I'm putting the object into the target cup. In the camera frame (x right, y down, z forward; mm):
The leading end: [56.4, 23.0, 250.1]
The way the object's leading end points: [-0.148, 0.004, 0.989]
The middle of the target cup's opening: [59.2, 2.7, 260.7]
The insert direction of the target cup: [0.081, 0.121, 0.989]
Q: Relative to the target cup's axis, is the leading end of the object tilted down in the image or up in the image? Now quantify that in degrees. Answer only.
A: up, 6.7°
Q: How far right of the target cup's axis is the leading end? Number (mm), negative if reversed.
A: -2.2
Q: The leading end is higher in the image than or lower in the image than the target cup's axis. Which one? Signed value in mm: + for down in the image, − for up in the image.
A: 21.4
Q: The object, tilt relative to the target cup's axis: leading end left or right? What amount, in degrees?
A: left, 13.1°
